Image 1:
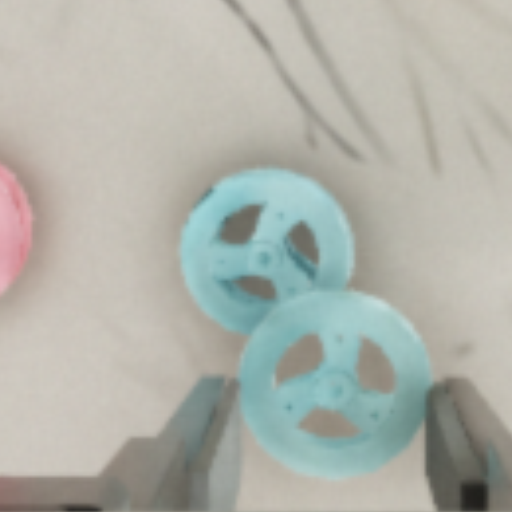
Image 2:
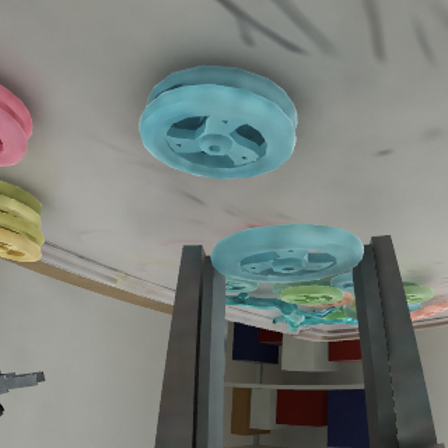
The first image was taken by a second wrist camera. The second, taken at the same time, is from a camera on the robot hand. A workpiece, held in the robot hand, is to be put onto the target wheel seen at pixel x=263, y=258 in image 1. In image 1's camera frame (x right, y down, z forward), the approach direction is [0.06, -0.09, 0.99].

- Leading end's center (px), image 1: x=334, y=377
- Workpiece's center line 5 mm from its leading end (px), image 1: x=334, y=391
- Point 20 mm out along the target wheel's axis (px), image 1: x=244, y=299
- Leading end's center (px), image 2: x=286, y=245
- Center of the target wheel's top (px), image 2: x=215, y=148
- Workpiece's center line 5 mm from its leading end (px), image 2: x=287, y=269
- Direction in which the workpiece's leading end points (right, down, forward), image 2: [-0.03, -0.83, 0.56]
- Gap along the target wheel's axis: 14.4 mm
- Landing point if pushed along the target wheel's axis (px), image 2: x=288, y=182
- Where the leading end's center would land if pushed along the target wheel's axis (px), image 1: x=340, y=341

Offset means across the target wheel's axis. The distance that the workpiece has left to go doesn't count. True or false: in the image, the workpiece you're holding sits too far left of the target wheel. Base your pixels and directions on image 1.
False

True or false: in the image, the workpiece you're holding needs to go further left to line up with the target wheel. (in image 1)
True

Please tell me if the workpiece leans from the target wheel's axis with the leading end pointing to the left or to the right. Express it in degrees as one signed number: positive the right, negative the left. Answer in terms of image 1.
-4

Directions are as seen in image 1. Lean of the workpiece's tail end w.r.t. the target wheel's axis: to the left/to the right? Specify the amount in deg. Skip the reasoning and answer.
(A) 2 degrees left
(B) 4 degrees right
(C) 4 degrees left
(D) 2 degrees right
B

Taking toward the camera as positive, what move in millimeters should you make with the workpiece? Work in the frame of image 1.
10.5 mm

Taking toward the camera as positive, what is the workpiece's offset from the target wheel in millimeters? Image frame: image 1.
-10.5 mm

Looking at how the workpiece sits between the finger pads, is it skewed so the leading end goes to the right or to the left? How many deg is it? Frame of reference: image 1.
Hard to tell from this view: probably between 21 degrees left and 9 degrees right. A closer look or another angle would help.
